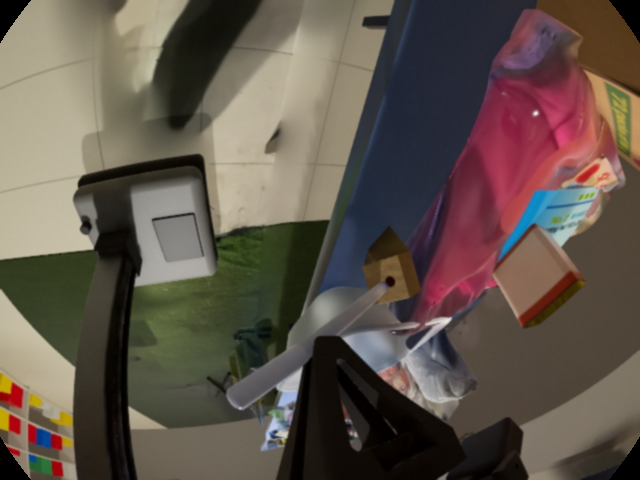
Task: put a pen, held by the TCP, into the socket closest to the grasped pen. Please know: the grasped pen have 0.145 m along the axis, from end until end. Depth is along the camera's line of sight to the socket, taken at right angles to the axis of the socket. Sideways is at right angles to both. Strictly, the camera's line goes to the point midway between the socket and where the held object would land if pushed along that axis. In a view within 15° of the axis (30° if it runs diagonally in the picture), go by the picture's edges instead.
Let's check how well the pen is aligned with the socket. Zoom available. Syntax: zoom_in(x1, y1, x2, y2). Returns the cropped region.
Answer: zoom_in(340, 230, 440, 330)
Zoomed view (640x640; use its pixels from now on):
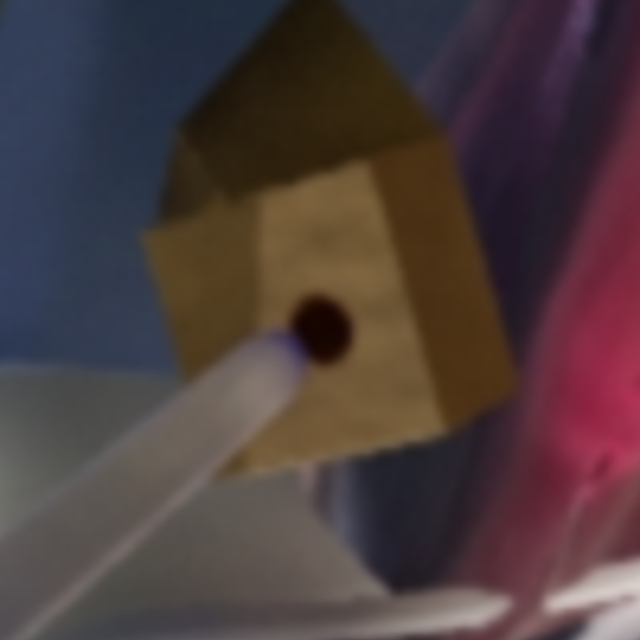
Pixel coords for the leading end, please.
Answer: (284, 355)
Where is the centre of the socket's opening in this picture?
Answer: (321, 330)
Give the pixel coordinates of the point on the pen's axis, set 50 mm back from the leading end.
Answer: (91, 520)
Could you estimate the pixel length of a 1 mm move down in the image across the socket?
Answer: 7.4
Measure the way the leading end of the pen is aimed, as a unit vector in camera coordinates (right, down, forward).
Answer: [0.58, -0.18, 0.79]
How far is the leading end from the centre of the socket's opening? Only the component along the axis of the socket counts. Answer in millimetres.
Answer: 18.7 mm
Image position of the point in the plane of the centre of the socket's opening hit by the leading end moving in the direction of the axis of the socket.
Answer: (354, 325)
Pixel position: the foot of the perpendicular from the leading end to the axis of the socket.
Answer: (248, 359)
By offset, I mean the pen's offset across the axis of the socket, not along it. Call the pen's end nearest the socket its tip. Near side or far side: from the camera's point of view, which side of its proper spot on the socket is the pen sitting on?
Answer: Near side
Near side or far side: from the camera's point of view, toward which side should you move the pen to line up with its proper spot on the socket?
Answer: Far side
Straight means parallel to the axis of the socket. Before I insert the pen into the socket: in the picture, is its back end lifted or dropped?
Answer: Dropped
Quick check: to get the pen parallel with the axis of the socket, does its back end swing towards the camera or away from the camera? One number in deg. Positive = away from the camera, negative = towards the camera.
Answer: 5
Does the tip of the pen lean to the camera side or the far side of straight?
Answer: It leans to the far side, by 5°.
